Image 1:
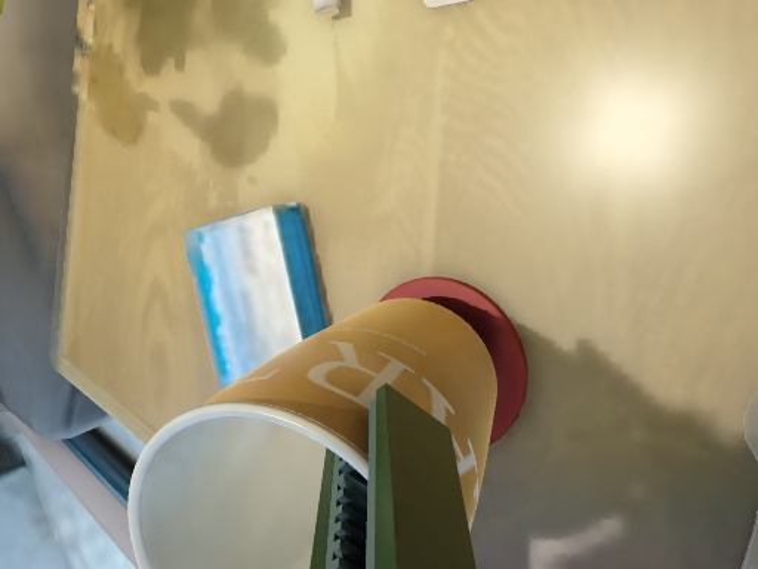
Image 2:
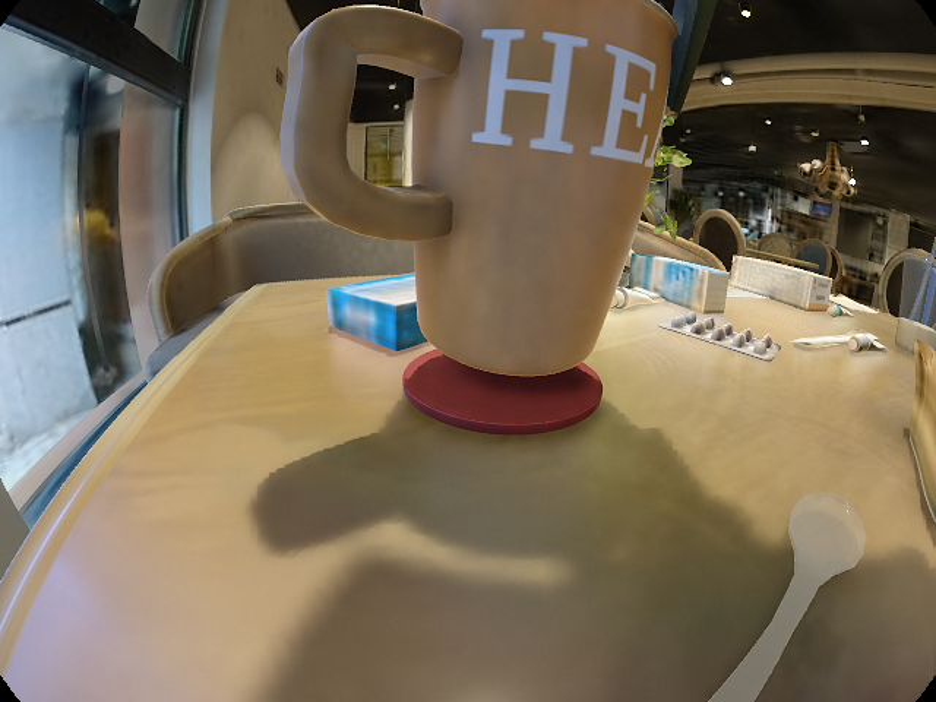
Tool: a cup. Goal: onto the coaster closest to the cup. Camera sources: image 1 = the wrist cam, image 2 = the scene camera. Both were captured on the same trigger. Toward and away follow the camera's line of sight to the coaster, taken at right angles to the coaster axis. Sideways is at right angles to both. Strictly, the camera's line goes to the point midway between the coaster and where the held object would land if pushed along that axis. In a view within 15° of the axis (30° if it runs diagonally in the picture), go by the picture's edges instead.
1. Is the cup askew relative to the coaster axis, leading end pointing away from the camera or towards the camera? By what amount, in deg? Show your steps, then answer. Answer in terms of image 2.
If it were straight, the cup would be seen about 74° from end-on
It's seen about 63° from end-on
Its rear end leans 74 - 63 = 11° towards the camera, so its leading end points away from the camera
Final answer: Away, 11°
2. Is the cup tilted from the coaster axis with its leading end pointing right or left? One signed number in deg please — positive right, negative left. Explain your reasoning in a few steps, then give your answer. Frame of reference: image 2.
Leading end at (506, 327)
50 mm back along its center line: (524, 211)
If it were straight, that would be at (512, 208)
The difference has a component of 11.7 px right
At about 2.58 px/mm, that's 11.7 / 2.58 = 4.5 mm
Its rear end leans asin(4.5 / 50) = 5° that way, so its leading end points left
Final answer: -5
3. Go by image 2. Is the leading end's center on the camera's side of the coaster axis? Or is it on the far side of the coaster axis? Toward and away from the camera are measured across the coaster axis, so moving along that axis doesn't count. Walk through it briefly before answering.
Image 2: leading end at (506, 327), coaster at (503, 372)
Image 1: leading end at (414, 376), coaster at (436, 367)
Let g be the gap along the axis, d the offset away from image 2's camera, and s the offset to the right in image 2
s ≈ 0.2 mm
In image 2 it looks 19.3 mm out along the axis: 0.92 g + 0.39 d = 19.3
In image 1 it looks -1.7 mm across the axis (down is positive): -0.98 d - 0.18 s = -1.7
Solving: g = 20.3 mm, d = 1.7 mm
Final answer: Far side
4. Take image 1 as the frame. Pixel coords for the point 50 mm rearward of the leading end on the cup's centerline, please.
(375, 427)
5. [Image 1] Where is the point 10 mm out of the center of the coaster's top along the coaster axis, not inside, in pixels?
(426, 373)
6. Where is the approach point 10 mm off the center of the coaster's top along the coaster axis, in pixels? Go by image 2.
(504, 351)
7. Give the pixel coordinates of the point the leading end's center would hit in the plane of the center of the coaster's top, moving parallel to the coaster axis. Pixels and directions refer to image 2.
(504, 371)
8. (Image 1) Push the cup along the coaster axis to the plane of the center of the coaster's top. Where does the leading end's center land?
(434, 364)
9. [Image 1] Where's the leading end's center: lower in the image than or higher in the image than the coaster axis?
Higher
